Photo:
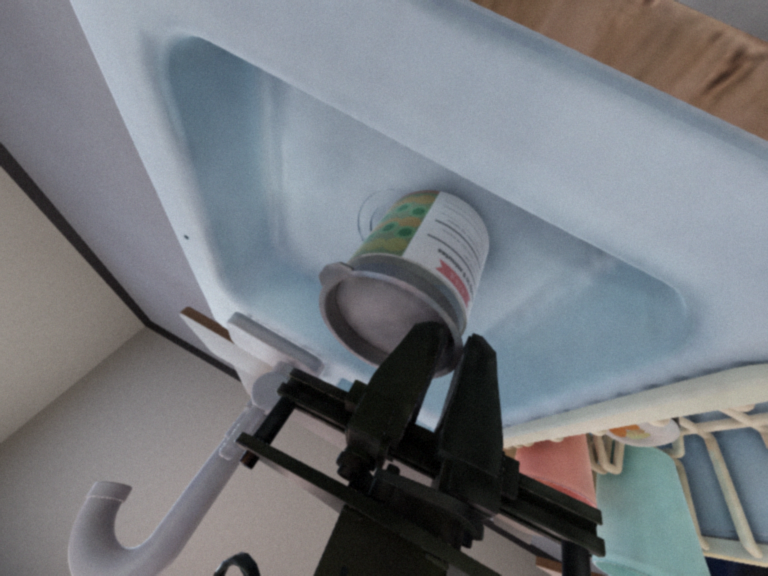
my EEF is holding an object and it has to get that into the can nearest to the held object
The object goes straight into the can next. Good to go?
Not yet. Swing the object's back end 4° farther from the camera, pivoting on its leading end. Move the object 0.8 mm closer to the camera. Then push it straight in.
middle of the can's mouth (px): (398, 307)
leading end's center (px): (394, 315)
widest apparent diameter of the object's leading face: 132 px
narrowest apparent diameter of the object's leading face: 81 px
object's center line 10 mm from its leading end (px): (385, 332)
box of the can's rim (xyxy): [341, 254, 462, 347]
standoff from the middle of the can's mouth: 4.8 mm
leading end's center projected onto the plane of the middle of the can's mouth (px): (398, 308)
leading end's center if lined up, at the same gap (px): (394, 314)
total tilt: 4°
